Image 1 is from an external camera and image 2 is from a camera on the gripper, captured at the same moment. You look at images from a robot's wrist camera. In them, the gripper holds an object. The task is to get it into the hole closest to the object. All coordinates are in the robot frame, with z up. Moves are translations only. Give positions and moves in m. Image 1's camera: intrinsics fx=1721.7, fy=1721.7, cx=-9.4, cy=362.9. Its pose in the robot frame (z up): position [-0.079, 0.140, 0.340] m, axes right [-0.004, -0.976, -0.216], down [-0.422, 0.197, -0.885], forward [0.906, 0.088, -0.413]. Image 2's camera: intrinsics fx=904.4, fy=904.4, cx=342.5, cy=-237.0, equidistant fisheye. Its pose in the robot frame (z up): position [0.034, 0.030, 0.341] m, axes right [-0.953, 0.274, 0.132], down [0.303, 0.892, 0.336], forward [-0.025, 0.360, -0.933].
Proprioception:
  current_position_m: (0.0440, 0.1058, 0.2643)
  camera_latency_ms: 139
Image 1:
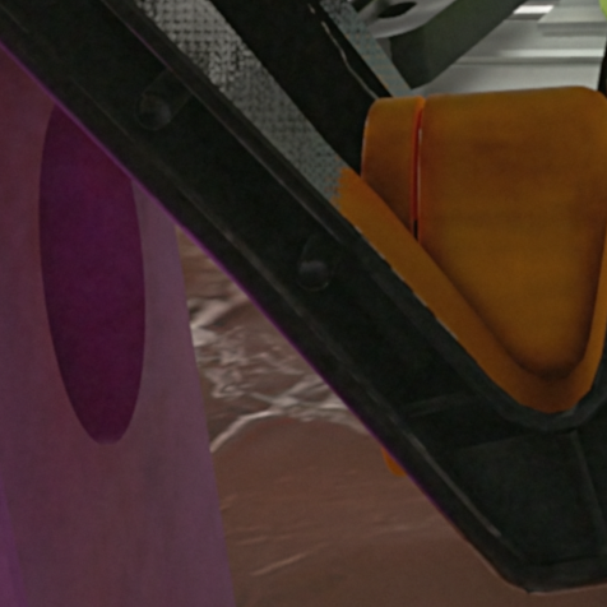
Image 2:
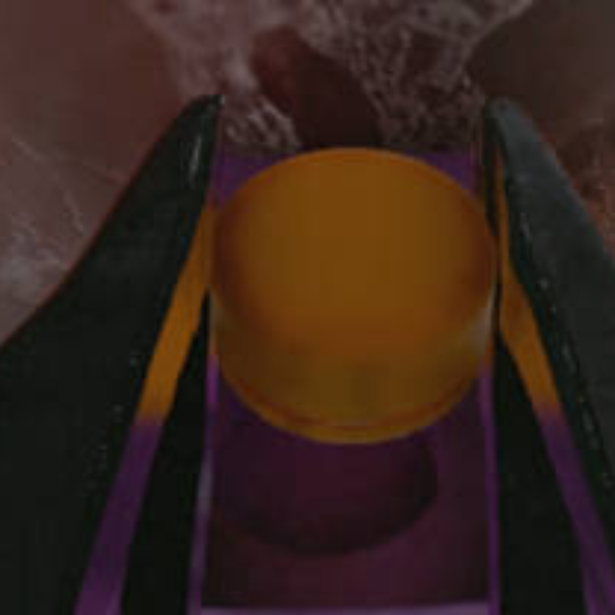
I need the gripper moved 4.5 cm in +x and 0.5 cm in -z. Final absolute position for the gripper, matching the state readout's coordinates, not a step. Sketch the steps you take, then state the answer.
Now at (0.0440, 0.1058, 0.2643)
Move by (0.0450, 0.0000, -0.0050)
x: 0.0440 + 0.0450 = 0.0890
y: 0.1058 + 0.0000 = 0.1058
z: 0.2643 - 0.0050 = 0.2593
Answer: (0.0890, 0.1058, 0.2593)
